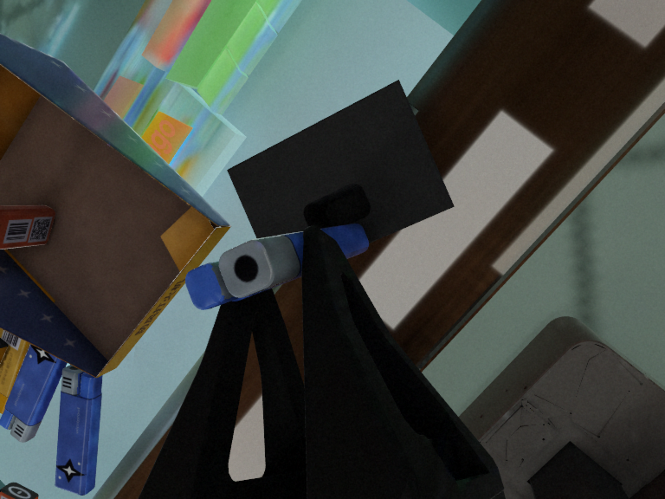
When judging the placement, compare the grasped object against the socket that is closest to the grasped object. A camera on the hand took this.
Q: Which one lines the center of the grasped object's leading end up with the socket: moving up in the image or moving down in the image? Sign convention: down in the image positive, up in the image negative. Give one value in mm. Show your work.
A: Leading end at (338, 246), socket at (336, 210)
Gap along the axis ≈ 11.3 mm
Pushed straight in, it lands at (344, 243)
Its miss has a component of 33.1 px down in the image
Scale that way ≈ 2.37 px/mm
Offset = 33.1 / 2.37 = 14.0 mm
Final answer: -14.0

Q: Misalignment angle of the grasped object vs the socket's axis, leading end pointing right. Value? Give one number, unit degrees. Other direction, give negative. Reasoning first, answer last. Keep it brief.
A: Leading end at (338, 246)
50 mm back along its center line: (284, 261)
If it were straight, that would be at (299, 262)
The difference has a component of 14.9 px left
At about 3.19 px/mm, that's 14.9 / 3.19 = 4.7 mm
Its tail end leans asin(4.7 / 50) = 5° that way, so its leading end points right
Final answer: +5

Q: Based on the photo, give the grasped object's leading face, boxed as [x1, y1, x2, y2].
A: [306, 220, 372, 271]

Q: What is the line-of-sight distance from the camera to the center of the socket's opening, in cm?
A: 19.7 cm

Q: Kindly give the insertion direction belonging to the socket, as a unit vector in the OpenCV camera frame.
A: [0.25, -0.10, 0.96]

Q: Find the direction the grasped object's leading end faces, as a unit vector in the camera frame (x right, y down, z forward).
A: [0.33, -0.10, 0.94]

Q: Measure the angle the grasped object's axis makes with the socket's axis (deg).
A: 5
